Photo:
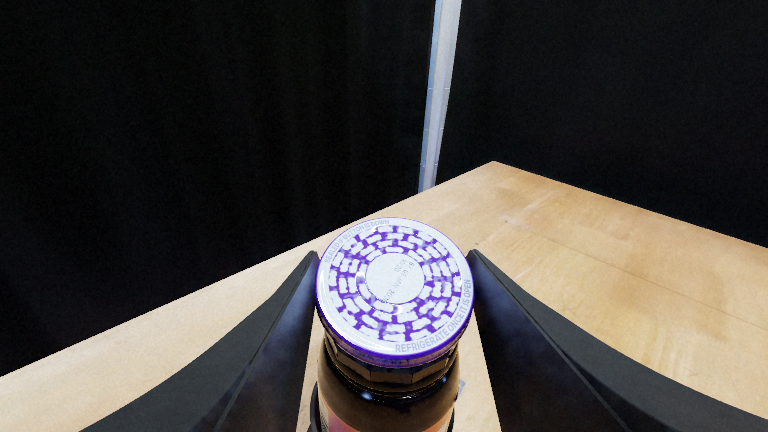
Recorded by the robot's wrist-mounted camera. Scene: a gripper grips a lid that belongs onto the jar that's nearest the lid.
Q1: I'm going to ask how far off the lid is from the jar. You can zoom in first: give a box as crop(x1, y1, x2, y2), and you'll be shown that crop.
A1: crop(260, 170, 510, 420)
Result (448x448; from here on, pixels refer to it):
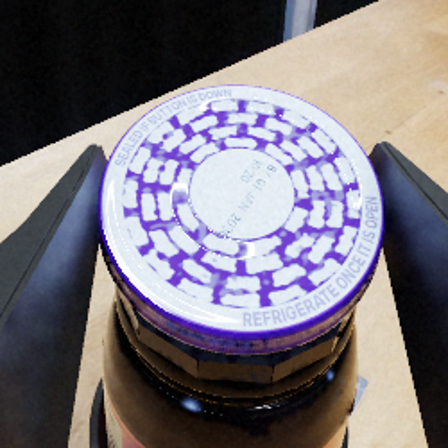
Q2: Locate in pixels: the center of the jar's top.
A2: (238, 253)
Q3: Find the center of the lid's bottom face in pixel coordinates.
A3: (240, 207)
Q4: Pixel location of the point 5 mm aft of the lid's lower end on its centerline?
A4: (241, 195)
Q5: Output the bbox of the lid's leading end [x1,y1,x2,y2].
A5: [97, 100, 381, 355]
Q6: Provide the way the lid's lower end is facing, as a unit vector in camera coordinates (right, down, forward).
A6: [-0.04, 0.68, 0.74]
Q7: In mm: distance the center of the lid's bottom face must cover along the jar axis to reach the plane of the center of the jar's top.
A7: 15.2 mm
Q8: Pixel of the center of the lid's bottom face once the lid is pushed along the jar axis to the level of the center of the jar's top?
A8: (236, 252)
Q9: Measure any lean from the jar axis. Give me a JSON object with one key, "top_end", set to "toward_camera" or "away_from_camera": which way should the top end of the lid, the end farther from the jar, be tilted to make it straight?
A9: {"top_end": "away_from_camera"}
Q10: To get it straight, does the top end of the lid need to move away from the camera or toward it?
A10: Away
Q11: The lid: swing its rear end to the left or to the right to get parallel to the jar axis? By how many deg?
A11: left, 1 degree
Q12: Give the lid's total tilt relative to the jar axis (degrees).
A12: 17 degrees
